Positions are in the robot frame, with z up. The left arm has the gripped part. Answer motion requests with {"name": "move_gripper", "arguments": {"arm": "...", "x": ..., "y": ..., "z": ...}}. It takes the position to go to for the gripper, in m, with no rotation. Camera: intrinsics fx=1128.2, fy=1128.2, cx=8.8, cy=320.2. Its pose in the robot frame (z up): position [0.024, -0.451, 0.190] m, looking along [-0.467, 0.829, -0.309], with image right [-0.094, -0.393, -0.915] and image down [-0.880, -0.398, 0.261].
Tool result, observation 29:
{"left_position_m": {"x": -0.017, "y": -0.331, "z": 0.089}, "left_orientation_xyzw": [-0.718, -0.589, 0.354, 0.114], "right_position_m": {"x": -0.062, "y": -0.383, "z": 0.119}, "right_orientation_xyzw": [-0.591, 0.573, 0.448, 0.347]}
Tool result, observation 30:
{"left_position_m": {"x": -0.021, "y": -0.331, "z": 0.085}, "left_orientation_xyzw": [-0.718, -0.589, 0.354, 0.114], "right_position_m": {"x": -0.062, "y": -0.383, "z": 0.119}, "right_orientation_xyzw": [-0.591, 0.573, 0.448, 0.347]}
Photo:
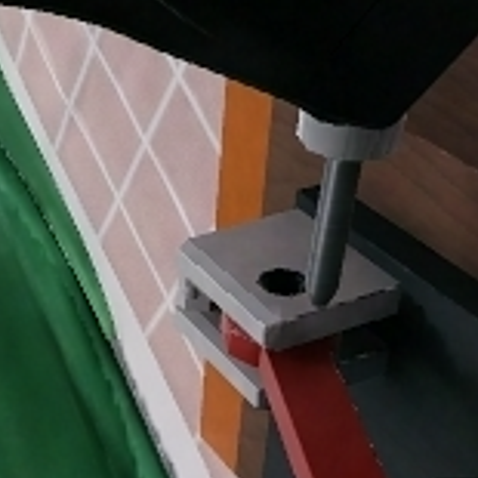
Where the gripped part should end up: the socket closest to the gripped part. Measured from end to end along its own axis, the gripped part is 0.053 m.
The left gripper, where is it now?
{"x": -0.021, "y": -0.331, "z": 0.085}

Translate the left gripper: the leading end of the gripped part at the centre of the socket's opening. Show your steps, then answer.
Now at {"x": -0.021, "y": -0.331, "z": 0.085}
Move by {"x": 0.000, "y": 0.009, "z": 0.000}
x: -0.021 + 0.000 = -0.021
y: -0.331 + 0.009 = -0.322
z: 0.085 + 0.000 = 0.085
Final answer: {"name": "move_gripper", "arguments": {"arm": "left", "x": -0.021, "y": -0.322, "z": 0.085}}

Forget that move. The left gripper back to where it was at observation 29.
{"name": "move_gripper", "arguments": {"arm": "left", "x": -0.017, "y": -0.331, "z": 0.089}}
